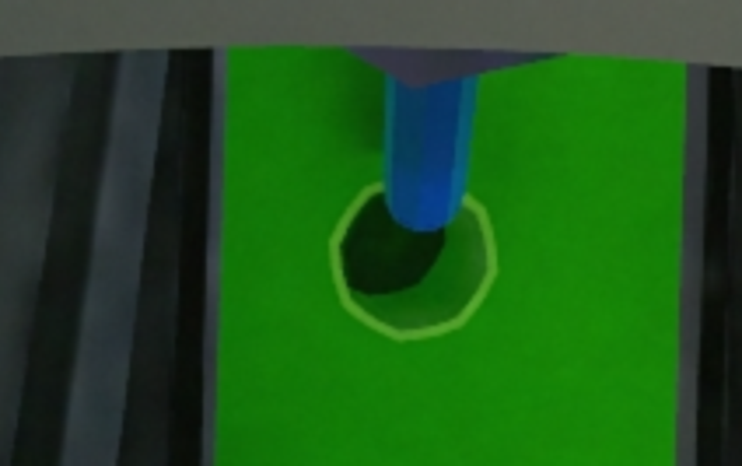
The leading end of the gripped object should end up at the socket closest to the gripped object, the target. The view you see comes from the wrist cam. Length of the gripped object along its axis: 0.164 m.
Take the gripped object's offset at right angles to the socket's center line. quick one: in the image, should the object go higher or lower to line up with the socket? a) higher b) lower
b
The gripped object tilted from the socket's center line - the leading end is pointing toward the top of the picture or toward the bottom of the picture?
Down
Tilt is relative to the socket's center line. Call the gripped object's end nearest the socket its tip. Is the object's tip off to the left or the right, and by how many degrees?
The right, 5.1°
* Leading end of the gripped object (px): (422, 203)
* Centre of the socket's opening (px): (414, 256)
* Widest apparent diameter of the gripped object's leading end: 71 px
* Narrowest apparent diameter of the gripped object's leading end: 67 px
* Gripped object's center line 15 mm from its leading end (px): (428, 127)
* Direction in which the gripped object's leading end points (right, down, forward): [-0.13, 0.33, 0.94]
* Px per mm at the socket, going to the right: 15.1
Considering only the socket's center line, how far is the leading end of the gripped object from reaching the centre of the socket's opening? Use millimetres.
Hard to tell from nearly end-on: about 2 to 21 mm. A look from the side would settle it.
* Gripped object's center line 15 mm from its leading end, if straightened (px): (453, 222)
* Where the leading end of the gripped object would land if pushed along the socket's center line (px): (415, 199)
